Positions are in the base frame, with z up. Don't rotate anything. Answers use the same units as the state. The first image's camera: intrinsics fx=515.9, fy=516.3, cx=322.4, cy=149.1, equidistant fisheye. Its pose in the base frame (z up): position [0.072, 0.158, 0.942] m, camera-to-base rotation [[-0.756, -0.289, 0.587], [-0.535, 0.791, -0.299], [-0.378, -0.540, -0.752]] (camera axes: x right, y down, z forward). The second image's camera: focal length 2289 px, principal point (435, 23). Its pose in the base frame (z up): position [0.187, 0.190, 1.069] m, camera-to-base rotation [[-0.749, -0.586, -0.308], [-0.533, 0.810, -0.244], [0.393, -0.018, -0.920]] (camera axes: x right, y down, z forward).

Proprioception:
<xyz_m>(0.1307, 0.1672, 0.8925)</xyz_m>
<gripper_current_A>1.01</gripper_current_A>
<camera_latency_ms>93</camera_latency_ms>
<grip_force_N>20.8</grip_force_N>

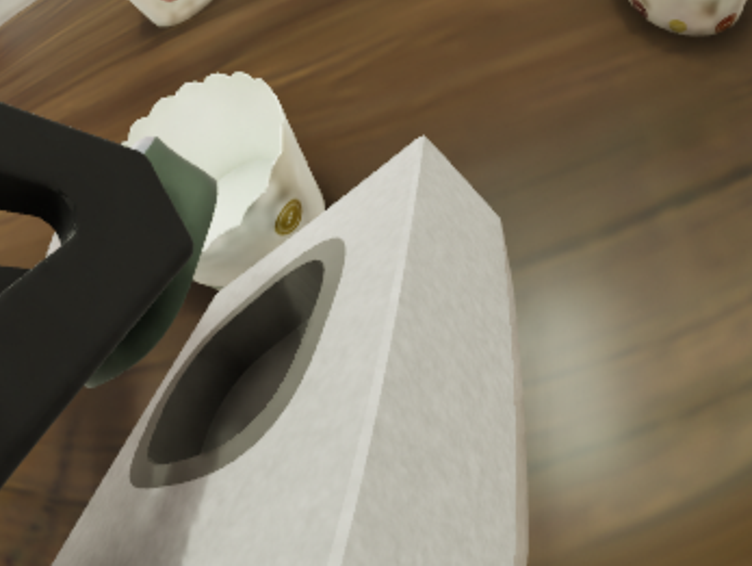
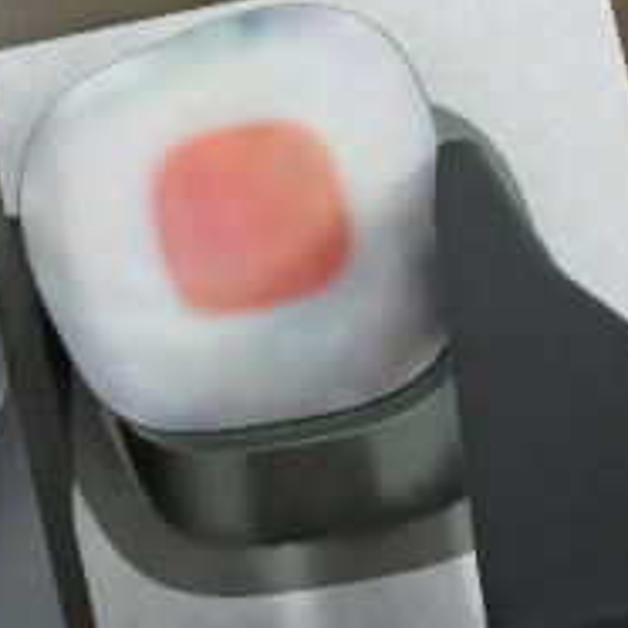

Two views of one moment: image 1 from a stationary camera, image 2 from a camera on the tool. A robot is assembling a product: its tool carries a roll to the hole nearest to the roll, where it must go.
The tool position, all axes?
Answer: (0.1307, 0.1672, 0.8925)
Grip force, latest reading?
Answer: 20.8 N
